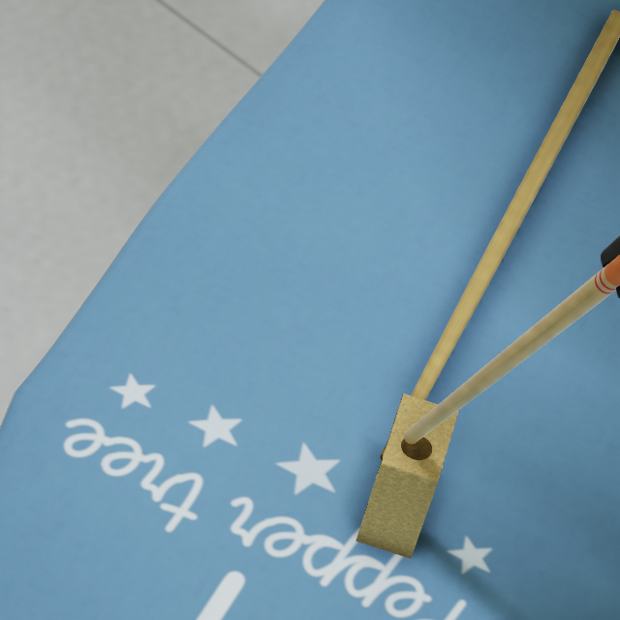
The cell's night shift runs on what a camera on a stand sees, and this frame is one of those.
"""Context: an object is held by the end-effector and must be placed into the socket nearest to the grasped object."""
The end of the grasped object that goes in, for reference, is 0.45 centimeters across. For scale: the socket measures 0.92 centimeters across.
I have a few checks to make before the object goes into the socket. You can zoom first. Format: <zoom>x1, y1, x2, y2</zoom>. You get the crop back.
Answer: <zoom>350, 360, 470, 480</zoom>
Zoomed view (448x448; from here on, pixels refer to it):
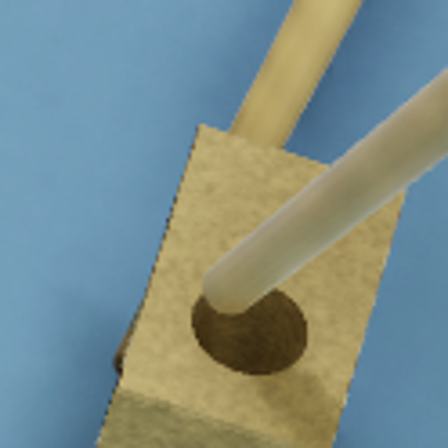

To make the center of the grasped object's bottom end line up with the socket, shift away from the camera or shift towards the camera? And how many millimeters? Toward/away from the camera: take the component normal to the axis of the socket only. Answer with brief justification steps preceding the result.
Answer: Bottom at (226, 289), socket at (249, 326)
Gap along the axis ≈ 4.5 mm
Pushed straight in, it lands at (214, 325)
Its miss has a component of 10.3 px towards the camera
Scale that way ≈ 10.18 px/mm
Offset = 10.3 / 10.18 = 1.0 mm
Final answer: 1.0 mm away

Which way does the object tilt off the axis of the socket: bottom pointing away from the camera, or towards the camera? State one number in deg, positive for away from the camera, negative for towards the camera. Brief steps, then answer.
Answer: Bottom at (226, 289)
30 mm back along its center line: (353, 188)
If it were straight, that would be at (307, 44)
The difference has a component of 100.9 px towards the camera
At about 10.4 px/mm, that's 100.9 / 10.4 = 9.7 mm
Its upper end leans asin(9.7 / 30) = 19° that way, so its bottom points away from the camera
Final answer: +19

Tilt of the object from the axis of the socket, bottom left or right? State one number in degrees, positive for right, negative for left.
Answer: -13

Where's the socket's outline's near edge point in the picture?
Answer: (235, 371)

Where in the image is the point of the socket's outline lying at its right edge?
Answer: (306, 346)

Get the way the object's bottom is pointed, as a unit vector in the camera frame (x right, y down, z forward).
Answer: [-0.27, 0.30, 0.92]

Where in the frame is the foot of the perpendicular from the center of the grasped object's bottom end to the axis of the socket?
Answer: (261, 291)

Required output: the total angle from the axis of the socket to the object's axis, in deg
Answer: 23
